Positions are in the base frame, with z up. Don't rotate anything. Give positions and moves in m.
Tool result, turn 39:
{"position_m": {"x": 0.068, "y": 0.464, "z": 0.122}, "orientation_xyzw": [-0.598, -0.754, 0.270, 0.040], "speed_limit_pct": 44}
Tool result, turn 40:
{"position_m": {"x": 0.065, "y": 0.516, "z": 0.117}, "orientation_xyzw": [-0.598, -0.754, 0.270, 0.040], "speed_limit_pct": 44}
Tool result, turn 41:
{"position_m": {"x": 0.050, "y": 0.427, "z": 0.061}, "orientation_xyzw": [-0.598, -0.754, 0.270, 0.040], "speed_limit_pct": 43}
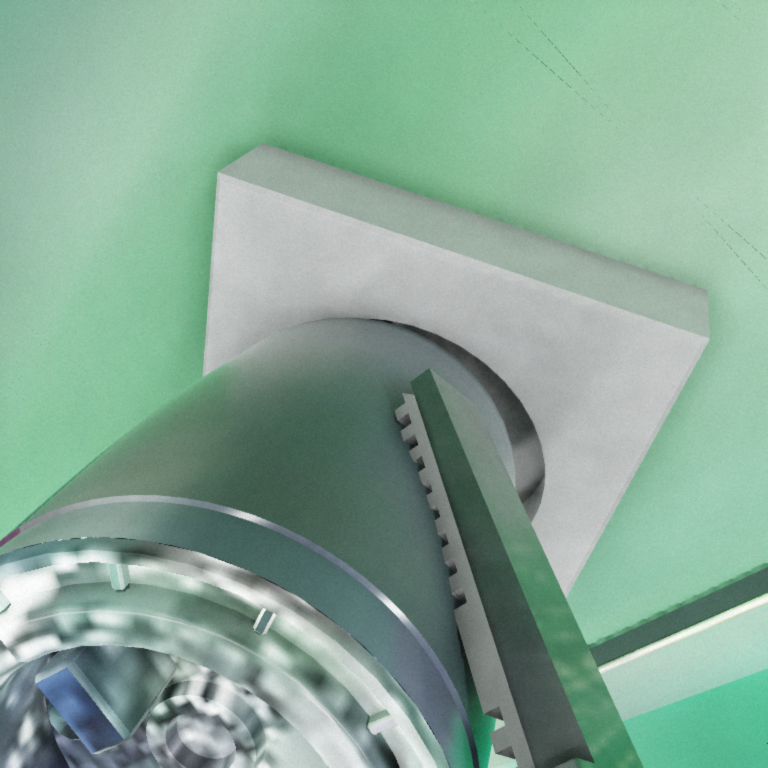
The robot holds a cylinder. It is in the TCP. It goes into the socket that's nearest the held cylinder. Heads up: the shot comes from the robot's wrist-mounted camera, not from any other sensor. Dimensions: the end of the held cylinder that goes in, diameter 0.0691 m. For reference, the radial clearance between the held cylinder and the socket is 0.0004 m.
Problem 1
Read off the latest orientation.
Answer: [-0.598, -0.754, 0.270, 0.040]
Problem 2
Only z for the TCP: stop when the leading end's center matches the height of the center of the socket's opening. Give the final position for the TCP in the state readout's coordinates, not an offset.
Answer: {"x": 0.050, "y": 0.427, "z": 0.051}
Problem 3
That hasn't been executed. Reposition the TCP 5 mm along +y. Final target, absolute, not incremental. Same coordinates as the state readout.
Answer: {"x": 0.050, "y": 0.432, "z": 0.061}
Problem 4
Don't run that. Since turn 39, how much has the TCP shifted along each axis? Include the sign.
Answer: {"x": -0.018, "y": -0.037, "z": -0.061}
